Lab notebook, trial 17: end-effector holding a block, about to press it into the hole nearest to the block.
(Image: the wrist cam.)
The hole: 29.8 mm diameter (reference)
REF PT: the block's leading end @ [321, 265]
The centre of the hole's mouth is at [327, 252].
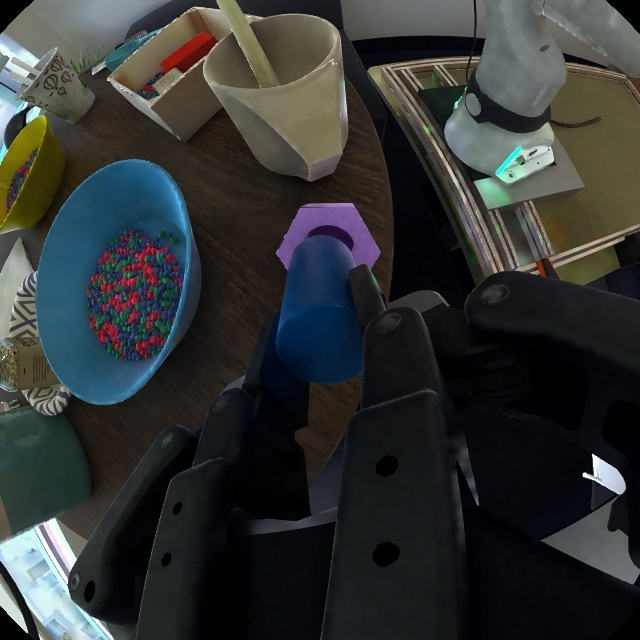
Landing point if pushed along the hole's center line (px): [324, 253]
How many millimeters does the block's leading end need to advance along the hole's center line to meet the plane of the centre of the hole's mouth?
Hard to tell when looking along the axis: probably 16 to 33 mm. A look from the side would help.
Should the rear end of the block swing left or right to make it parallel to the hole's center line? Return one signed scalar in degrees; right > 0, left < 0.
-6
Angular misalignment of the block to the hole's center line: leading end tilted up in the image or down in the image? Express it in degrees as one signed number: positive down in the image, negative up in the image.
-8
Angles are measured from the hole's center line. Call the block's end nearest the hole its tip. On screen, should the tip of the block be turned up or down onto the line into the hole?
down
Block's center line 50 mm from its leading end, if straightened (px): [310, 308]
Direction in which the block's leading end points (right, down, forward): [-0.02, -0.55, 0.83]
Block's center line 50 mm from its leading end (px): [326, 329]
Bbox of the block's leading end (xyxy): [289, 234, 353, 293]
